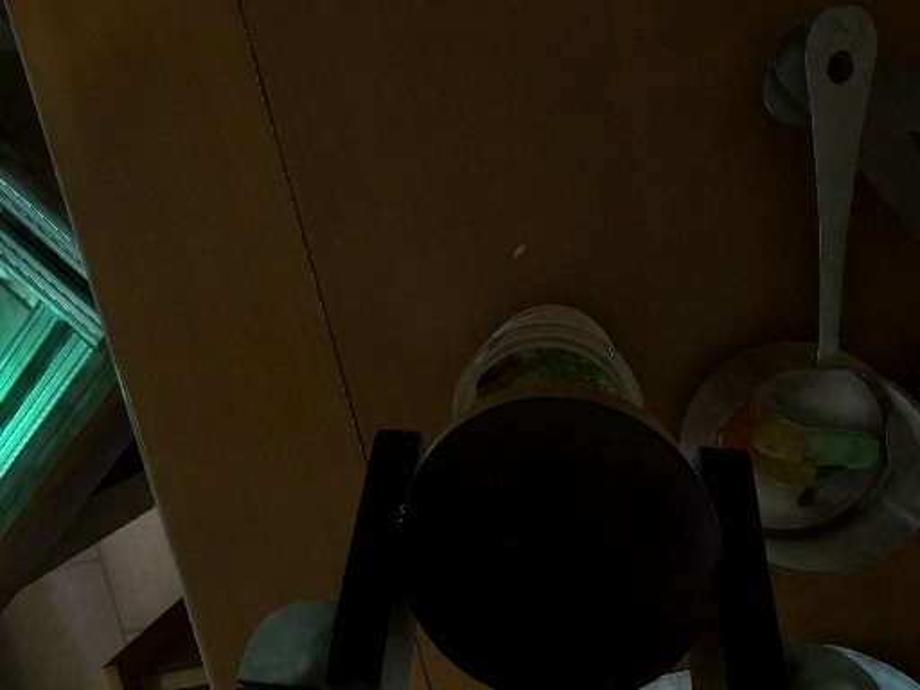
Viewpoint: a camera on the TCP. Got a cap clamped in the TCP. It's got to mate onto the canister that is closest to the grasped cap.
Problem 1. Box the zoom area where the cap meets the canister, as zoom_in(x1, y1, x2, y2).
zoom_in(340, 120, 880, 660)
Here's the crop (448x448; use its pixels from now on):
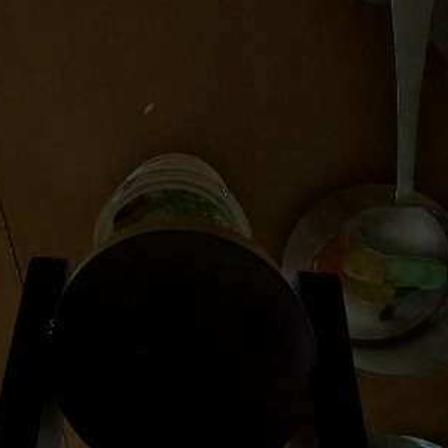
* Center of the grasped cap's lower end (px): (177, 334)
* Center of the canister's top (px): (170, 258)
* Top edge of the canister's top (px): (171, 179)
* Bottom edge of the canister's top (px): (169, 336)
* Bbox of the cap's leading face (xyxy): [60, 216, 302, 446]
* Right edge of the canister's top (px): (252, 261)
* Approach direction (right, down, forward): [0.14, -0.11, 0.98]
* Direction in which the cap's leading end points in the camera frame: [0.14, -0.13, 0.98]

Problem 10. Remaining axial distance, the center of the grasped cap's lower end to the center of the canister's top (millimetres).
Can't tell exactly when looking along the axis: about 30 to 45 mm. A look from the side would help.
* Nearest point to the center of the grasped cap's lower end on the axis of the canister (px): (166, 302)
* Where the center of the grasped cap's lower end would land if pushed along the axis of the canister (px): (178, 283)
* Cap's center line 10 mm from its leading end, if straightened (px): (177, 357)

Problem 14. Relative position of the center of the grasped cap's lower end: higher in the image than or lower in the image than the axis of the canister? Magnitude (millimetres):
Lower, 6.0 mm

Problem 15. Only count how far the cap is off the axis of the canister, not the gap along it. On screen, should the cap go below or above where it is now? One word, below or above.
above

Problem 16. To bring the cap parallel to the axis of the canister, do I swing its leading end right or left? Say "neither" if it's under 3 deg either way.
neither

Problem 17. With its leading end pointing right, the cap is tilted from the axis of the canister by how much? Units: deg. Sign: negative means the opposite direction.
0

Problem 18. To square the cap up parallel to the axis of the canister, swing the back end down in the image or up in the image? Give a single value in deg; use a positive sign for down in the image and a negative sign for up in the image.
-1
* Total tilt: 1 deg
